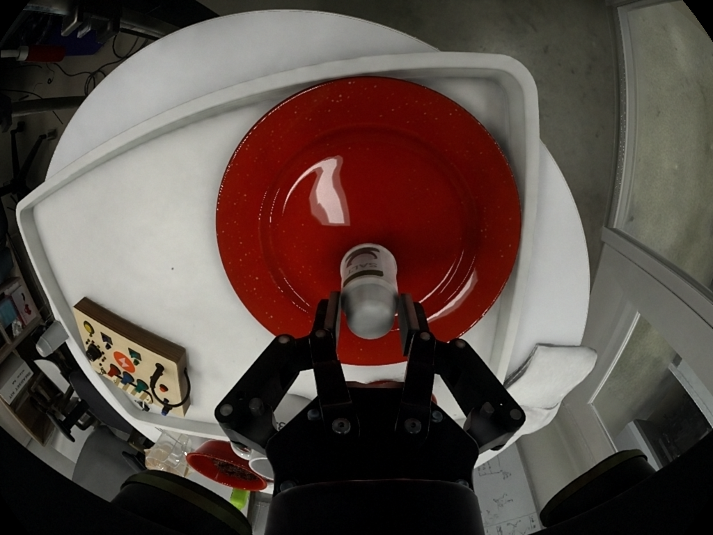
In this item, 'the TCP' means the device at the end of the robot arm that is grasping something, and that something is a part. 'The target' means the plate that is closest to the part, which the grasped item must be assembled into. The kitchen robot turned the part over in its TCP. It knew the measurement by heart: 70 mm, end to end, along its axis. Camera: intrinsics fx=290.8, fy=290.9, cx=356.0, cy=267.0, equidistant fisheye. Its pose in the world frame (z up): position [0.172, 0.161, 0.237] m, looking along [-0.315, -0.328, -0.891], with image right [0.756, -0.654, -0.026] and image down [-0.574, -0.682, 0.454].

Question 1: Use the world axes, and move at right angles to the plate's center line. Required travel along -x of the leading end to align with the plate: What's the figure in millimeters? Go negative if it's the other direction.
-13.3
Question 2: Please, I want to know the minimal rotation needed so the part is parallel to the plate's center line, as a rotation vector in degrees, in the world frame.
[0, 0, 0]
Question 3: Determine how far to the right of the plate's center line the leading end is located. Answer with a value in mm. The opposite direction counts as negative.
0.1
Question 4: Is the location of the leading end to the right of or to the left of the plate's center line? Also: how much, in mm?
Right, 0.1 mm
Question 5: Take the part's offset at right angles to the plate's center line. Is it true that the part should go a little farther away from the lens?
No
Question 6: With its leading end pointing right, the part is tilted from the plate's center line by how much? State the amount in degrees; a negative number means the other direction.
-1
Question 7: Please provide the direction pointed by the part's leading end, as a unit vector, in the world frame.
[-0.01, 0.01, -1.00]
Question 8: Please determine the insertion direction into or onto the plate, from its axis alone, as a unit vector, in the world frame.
[0.00, 0.00, -1.00]
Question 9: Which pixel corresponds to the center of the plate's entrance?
[367, 239]
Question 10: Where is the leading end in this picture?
[368, 269]
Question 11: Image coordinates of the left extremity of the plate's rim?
[247, 244]
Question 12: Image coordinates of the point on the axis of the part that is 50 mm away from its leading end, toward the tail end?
[370, 304]
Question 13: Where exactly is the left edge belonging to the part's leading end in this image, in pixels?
[340, 270]
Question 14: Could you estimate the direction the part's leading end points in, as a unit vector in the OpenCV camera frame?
[0.02, -0.46, 0.89]
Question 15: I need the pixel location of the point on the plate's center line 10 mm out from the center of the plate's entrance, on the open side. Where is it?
[367, 244]
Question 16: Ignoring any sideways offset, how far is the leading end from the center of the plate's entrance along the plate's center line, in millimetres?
9.8 mm
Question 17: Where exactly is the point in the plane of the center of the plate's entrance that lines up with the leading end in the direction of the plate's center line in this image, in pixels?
[368, 263]
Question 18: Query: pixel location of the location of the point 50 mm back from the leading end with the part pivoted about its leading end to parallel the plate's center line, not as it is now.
[369, 304]
